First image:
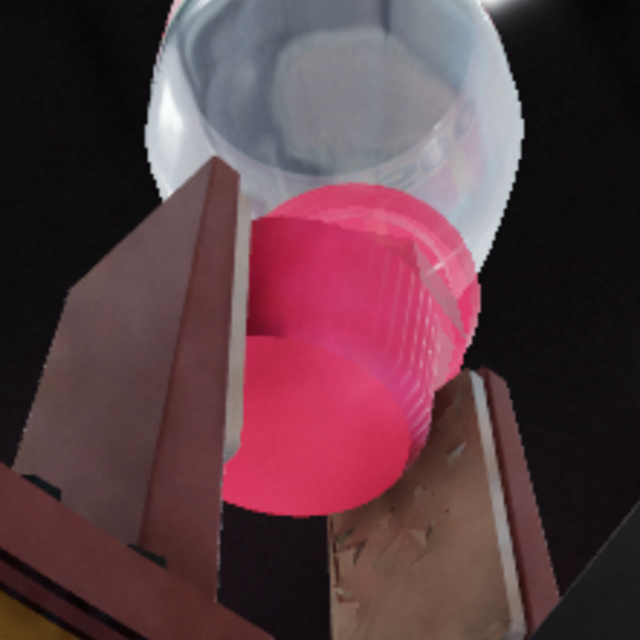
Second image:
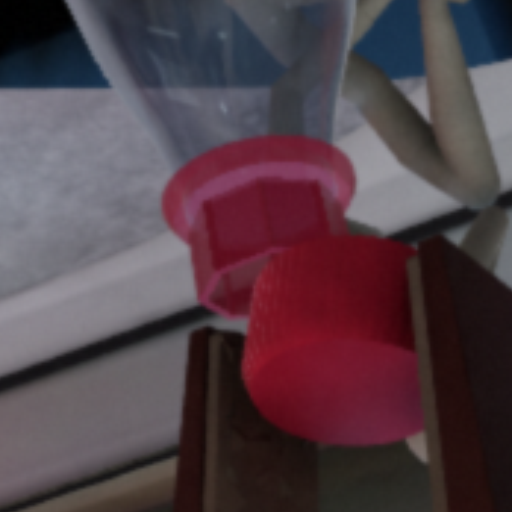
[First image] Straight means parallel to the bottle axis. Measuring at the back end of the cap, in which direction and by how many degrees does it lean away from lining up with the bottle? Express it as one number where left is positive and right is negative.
+10.9°
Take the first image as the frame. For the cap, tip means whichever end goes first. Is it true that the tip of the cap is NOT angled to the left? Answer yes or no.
yes
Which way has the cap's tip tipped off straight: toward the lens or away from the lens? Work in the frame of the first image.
Toward the lens, by 17.0°.
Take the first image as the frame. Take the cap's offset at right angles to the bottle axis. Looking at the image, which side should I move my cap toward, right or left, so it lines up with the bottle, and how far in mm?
Right, 6.3 mm
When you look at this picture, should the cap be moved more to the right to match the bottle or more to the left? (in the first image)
right
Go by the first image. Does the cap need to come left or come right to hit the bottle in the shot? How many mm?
Right, 6.3 mm
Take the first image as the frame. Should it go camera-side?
No.
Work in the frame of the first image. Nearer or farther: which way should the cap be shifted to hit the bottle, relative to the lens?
Farther
